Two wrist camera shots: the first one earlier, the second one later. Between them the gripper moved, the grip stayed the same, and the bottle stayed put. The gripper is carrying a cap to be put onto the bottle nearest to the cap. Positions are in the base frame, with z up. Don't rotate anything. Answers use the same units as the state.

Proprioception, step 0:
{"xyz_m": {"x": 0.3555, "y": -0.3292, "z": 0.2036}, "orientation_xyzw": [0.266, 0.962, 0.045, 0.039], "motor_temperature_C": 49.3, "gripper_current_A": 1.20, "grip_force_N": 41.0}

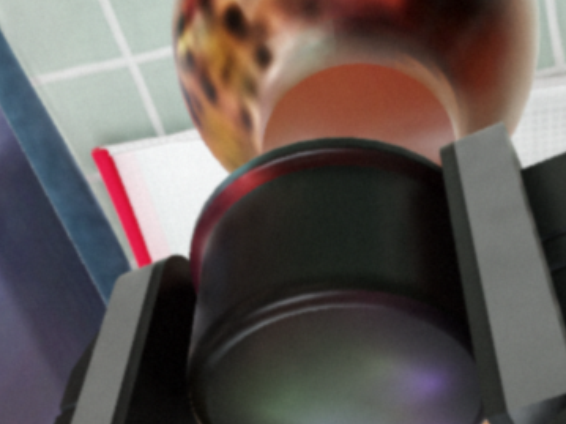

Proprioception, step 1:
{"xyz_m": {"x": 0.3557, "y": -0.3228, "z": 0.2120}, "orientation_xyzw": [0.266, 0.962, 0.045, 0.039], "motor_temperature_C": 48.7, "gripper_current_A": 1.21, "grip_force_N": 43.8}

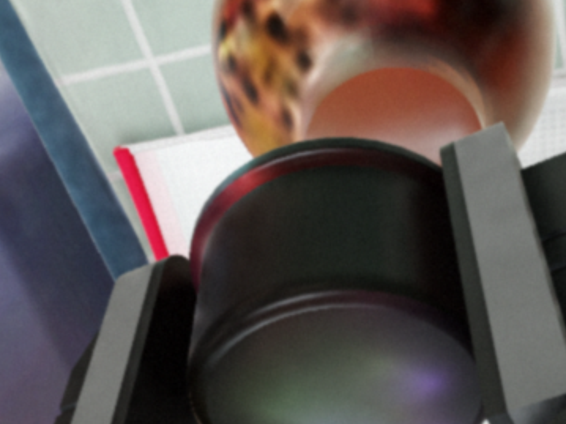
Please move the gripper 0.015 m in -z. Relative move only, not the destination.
{"x": 0.0000, "y": 0.0000, "z": -0.0150}
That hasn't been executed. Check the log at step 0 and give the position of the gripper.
{"x": 0.3555, "y": -0.3292, "z": 0.2036}
